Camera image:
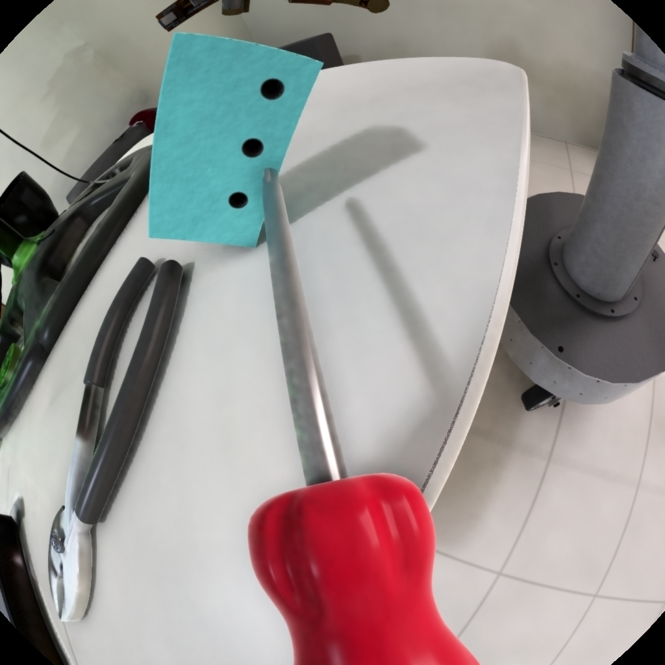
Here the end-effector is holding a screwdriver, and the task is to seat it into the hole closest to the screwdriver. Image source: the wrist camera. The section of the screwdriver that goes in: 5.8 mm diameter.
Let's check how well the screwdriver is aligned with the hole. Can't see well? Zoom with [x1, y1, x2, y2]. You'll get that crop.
[210, 110, 310, 210]
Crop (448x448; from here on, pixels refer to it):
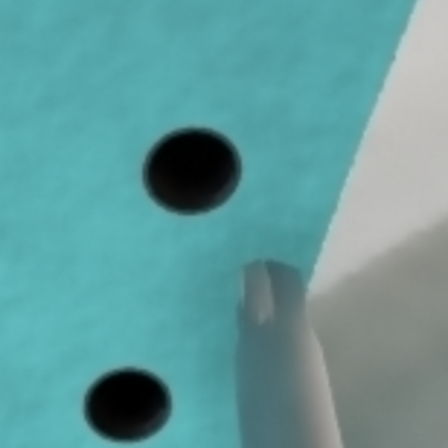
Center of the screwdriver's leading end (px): (264, 266)
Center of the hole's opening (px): (192, 171)
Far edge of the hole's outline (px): (195, 210)
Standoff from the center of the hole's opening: 8.0 mm
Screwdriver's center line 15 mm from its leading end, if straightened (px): (277, 357)
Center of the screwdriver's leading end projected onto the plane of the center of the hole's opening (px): (258, 226)
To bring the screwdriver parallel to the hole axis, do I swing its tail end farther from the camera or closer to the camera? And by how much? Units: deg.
1 degree farther
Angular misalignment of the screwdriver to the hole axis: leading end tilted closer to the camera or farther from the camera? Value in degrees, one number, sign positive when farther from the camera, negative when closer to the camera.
1
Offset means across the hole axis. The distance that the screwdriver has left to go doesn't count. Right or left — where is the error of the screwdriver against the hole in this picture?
Right
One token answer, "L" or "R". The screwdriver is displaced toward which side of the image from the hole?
R
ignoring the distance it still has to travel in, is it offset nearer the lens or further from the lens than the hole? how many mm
further from the lens, 5.5 mm
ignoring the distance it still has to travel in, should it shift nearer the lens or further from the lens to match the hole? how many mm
nearer the lens, 5.5 mm
